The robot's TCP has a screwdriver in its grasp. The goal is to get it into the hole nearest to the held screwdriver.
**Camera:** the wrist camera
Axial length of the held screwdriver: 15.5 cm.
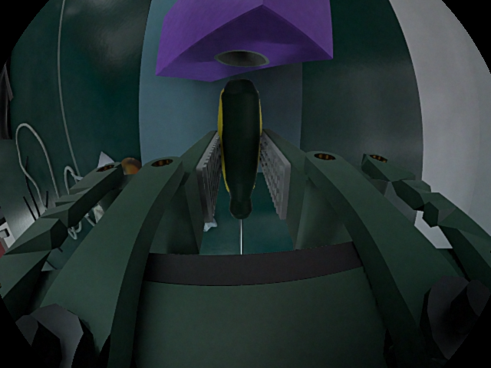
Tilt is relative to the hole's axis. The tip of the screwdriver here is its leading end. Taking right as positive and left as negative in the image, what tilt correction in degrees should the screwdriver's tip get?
3°
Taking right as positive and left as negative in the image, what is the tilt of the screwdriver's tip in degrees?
-3°
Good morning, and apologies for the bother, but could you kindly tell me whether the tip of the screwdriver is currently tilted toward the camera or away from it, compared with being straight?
Toward
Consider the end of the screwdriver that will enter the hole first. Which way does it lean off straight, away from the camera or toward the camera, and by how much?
Toward the camera, 5°
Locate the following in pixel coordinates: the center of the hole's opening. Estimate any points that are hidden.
[242, 59]
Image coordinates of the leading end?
[239, 78]
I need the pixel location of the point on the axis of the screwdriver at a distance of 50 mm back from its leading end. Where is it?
[240, 158]
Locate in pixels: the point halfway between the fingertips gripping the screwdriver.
[240, 147]
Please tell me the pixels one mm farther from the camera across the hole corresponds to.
0.5
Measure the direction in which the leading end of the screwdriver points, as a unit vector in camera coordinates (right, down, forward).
[0.00, -0.92, -0.40]
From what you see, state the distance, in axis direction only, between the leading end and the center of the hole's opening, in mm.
12 mm
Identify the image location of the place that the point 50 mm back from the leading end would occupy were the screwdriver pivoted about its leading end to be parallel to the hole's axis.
[235, 160]
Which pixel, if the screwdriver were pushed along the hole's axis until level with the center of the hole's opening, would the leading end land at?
[241, 59]
